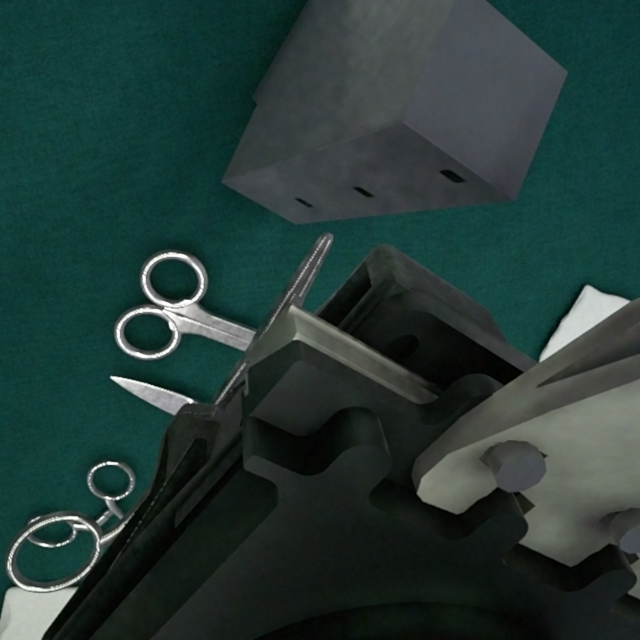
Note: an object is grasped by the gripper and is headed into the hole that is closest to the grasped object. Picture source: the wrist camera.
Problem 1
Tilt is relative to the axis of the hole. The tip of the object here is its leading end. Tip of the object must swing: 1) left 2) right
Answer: 1

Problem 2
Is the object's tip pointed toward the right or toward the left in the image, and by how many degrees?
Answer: Toward the right, 7°

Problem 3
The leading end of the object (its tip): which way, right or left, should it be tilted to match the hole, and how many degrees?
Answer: Left, 7°

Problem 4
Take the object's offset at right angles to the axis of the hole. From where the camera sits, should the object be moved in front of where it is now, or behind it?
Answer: in front

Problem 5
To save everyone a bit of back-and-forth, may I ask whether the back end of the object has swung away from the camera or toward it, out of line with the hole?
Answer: Away

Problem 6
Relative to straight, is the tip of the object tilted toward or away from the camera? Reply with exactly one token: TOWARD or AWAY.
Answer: TOWARD

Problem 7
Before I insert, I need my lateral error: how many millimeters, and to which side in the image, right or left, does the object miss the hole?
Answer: 4.0 mm, left

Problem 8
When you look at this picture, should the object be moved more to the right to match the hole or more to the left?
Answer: right

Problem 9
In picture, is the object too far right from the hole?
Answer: No
